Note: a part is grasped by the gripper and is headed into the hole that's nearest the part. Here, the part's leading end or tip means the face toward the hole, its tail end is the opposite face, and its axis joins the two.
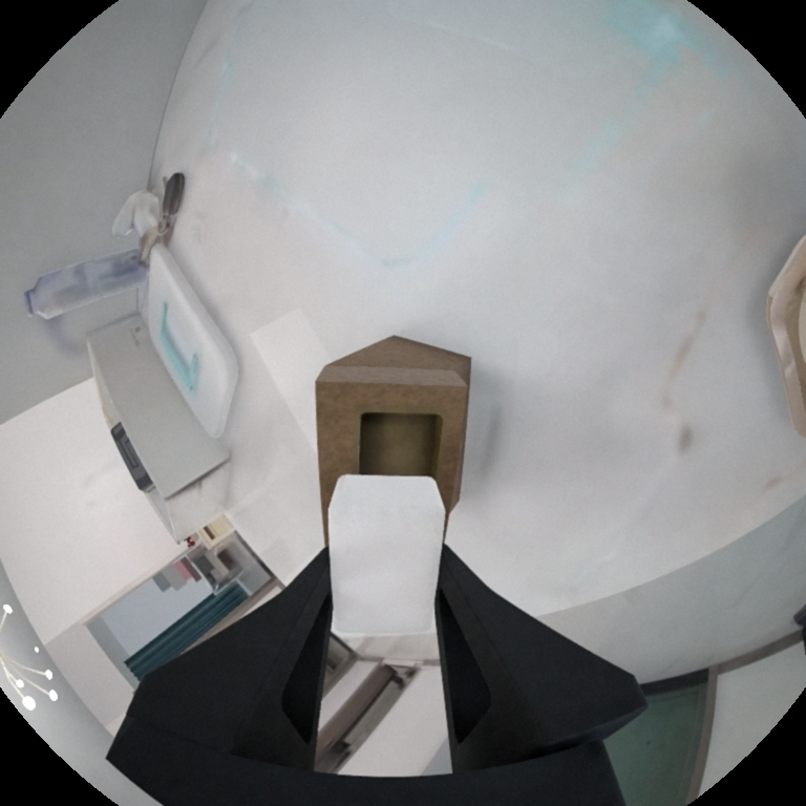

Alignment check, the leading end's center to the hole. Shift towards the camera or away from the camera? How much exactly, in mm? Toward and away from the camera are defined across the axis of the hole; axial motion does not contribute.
Towards, 6.3 mm
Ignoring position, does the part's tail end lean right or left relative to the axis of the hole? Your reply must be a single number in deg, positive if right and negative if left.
-1
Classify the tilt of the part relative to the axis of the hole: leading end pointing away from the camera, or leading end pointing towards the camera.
Away
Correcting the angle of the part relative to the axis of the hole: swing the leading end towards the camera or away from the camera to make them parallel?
Towards
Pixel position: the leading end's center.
(383, 541)
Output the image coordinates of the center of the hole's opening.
(396, 471)
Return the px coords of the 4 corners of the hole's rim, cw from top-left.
(356, 411), (443, 414), (430, 519), (356, 518)
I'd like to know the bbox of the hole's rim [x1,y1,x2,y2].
[356, 411, 443, 519]
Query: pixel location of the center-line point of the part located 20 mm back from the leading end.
(383, 575)
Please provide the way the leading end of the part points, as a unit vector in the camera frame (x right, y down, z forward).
[-0.05, -0.18, 0.98]
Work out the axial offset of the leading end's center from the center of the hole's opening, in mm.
38.4 mm
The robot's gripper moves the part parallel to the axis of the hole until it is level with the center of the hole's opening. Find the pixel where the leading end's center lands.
(381, 484)
